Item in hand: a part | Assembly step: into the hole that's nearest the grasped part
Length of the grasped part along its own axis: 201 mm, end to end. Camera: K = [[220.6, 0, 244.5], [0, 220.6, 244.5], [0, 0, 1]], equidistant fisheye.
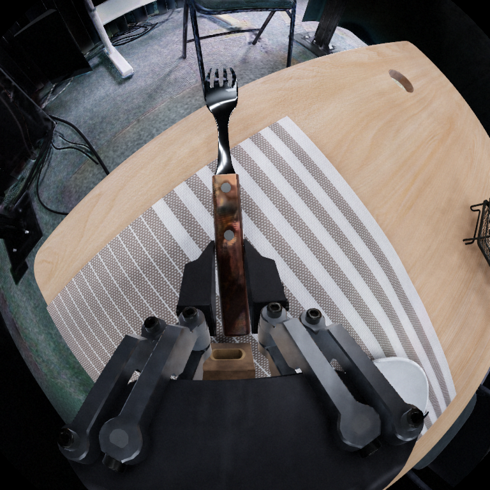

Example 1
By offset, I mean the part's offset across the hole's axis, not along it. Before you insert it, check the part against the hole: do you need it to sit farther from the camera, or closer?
Closer
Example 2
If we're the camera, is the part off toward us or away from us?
away from us
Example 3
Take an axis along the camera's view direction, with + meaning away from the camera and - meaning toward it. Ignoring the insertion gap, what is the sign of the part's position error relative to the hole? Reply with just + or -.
+
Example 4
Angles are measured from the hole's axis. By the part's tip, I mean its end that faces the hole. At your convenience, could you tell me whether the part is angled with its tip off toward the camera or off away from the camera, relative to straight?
Toward
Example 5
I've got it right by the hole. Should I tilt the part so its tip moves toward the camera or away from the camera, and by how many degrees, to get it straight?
Tip away from the camera, 4°
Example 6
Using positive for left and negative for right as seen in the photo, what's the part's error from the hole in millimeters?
-6 mm
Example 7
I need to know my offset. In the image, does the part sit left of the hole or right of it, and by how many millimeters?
Right of it, 6 mm
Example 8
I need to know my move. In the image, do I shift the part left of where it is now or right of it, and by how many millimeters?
Left of it, 6 mm
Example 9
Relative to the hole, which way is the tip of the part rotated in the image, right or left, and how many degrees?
Right, 3 degrees
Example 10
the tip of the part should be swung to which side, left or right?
left
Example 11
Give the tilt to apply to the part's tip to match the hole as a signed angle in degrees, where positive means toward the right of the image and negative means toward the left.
-3°
